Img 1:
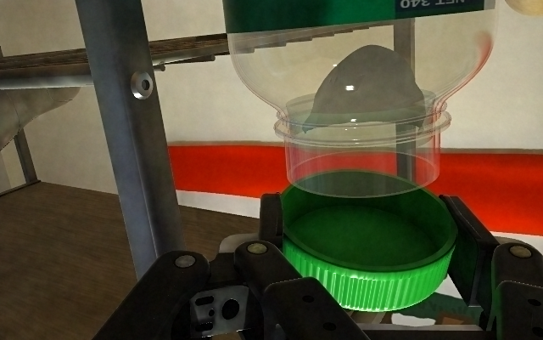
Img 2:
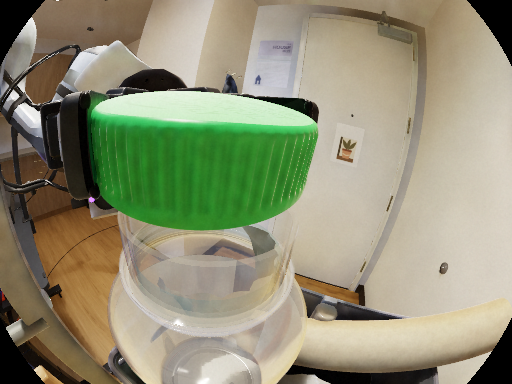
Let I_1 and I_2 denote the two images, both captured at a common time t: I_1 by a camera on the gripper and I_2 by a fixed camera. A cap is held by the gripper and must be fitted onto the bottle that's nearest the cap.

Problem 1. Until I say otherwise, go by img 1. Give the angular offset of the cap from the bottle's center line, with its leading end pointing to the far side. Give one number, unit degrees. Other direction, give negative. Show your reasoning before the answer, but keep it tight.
Leading end at (363, 211)
10 mm back along its center line: (360, 235)
If it were straight, that would be at (364, 238)
The difference has a component of 2.2 px to the far side
At about 1.34 px/mm, that's 2.2 / 1.34 = 1.6 mm
Its back end leans asin(1.6 / 10) = 9° that way, so its leading end points to the near side
Answer: -9
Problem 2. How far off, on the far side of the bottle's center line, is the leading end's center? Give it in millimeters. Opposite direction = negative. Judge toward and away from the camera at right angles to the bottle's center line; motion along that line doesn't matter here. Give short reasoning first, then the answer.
Img 1: leading end at (363, 211), bottle at (360, 171)
Img 2: leading end at (201, 158), bottle at (208, 205)
Let g be the gap along the axis, d the offset away from img 1's camera, and s the offset to the right in img 1
s ≈ 0.4 mm
In img 1 it looks 13.4 mm out along the axis: 0.95 g - 0.32 d = 13.4
In img 2 it looks -3.5 mm across the axis (right is positive): 0.57 d + 0.82 s = -3.5
Solving: g = 11.8 mm, d = -6.7 mm
Answer: -6.7
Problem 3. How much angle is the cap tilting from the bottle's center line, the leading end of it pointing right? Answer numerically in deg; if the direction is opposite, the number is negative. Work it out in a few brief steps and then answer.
Leading end at (363, 211)
10 mm back along its center line: (360, 235)
If it were straight, that would be at (364, 238)
The difference has a component of 4.1 px left
At about 2.99 px/mm, that's 4.1 / 2.99 = 1.4 mm
Its back end leans asin(1.4 / 10) = 8° that way, so its leading end points right
Answer: +8
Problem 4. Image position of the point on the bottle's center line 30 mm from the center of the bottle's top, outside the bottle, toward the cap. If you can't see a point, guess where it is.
(364, 250)
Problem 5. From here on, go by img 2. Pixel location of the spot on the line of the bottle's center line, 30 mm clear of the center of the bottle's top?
(222, 93)
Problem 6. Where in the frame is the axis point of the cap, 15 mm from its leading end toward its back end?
(205, 106)
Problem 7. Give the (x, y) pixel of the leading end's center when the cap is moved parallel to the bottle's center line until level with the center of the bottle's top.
(198, 196)
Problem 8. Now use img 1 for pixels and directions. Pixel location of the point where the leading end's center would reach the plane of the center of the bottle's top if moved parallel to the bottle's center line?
(362, 177)
